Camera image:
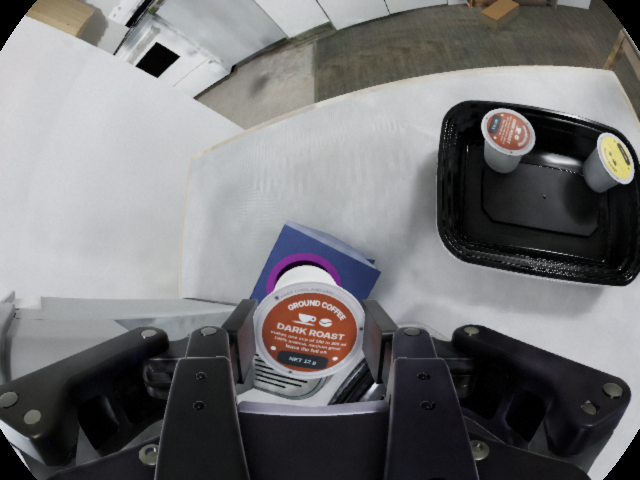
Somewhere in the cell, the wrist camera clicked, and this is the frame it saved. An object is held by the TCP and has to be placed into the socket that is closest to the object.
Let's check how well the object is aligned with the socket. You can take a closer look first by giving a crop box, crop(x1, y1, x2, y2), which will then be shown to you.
crop(240, 200, 390, 350)
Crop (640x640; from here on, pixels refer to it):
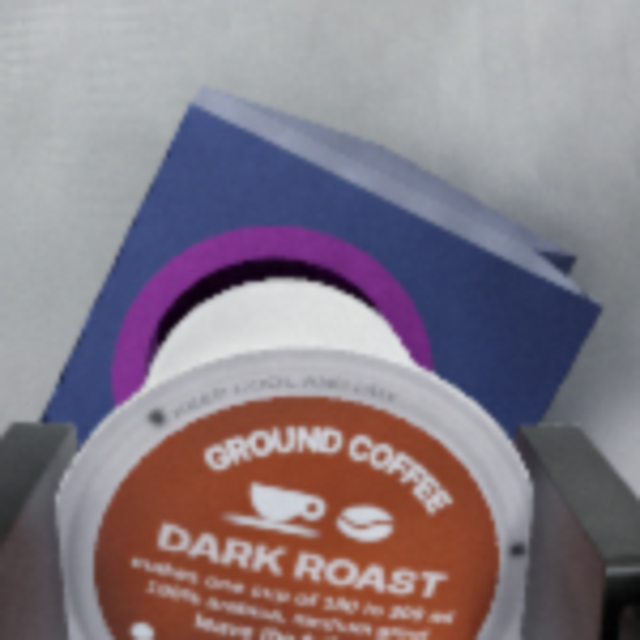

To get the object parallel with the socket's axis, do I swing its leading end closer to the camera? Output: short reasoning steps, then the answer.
If it were straight, the object would be seen about 20° from end-on
It's seen about 23° from end-on
Its back end leans 23 - 20 = 3° farther from the camera, so its leading end points closer to the camera
=> No

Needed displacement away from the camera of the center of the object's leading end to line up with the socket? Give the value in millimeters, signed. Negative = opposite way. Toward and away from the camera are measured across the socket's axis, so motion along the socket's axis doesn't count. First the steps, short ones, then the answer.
Leading end at (282, 405), socket at (273, 384)
Gap along the axis ≈ 27.1 mm
Pushed straight in, it lands at (276, 347)
Its miss has a component of 35.8 px closer to the camera
Scale that way ≈ 5.85 px/mm
Offset = 35.8 / 5.85 = 6.1 mm
=> 6.1
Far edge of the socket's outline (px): (284, 500)
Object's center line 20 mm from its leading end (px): (287, 470)
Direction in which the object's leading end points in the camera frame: [-0.09, -0.19, 0.98]
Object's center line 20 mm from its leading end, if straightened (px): (287, 462)
